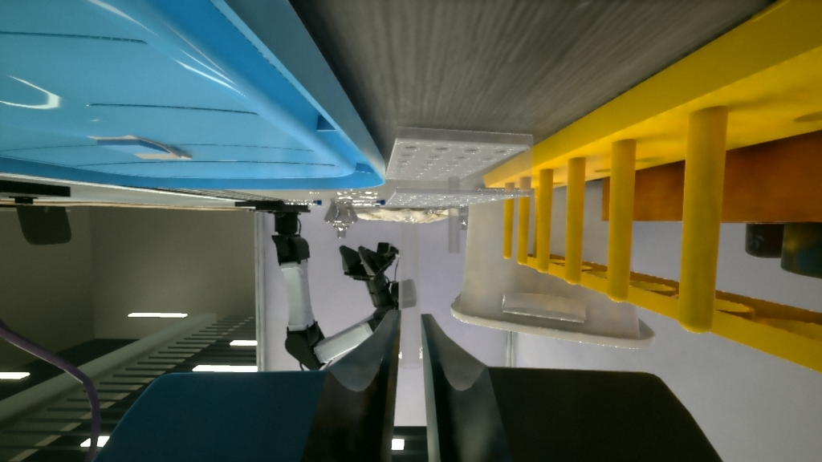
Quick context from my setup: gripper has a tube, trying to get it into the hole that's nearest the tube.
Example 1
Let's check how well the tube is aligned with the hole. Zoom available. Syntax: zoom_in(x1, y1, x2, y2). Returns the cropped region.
zoom_in(350, 180, 460, 290)
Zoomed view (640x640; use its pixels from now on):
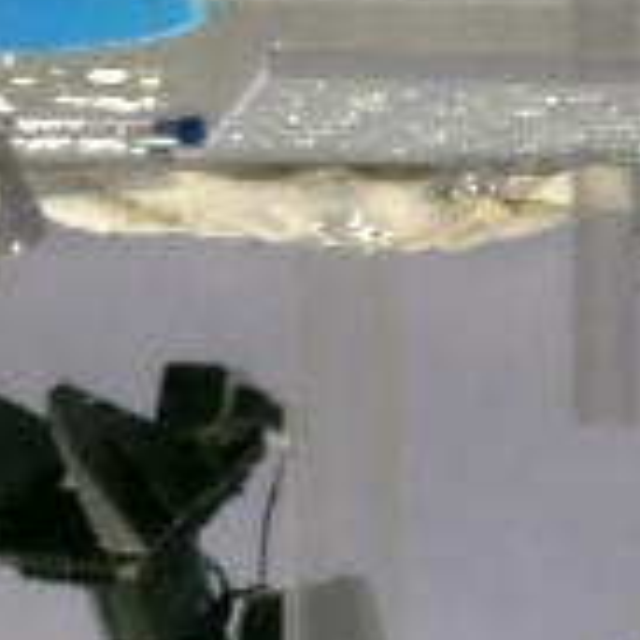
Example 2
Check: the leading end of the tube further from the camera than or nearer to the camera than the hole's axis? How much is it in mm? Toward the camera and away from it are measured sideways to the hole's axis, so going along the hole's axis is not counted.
Can't tell exactly from this view: somewhere between 16 mm nearer and 6 mm further. I'd look again from closer, or from another side.
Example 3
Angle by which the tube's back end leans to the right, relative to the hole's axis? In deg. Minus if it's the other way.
1
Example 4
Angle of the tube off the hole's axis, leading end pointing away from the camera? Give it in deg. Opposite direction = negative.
13
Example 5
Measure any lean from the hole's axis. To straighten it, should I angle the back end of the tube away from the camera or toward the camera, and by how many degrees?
Away from the camera, 13 degrees
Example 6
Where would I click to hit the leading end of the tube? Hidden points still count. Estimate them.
[347, 212]
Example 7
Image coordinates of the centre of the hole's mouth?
[349, 93]
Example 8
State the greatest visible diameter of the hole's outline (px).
135
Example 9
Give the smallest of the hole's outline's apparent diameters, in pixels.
12
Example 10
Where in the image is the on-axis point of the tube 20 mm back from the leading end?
[348, 416]
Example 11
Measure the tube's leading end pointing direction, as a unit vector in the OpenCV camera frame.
[-0.01, -0.98, 0.18]
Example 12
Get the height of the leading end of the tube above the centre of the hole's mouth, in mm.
12
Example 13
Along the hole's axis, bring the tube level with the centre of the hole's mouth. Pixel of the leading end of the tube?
[348, 87]
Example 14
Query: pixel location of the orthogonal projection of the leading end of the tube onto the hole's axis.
[348, 213]
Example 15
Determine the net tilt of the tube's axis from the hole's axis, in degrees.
13
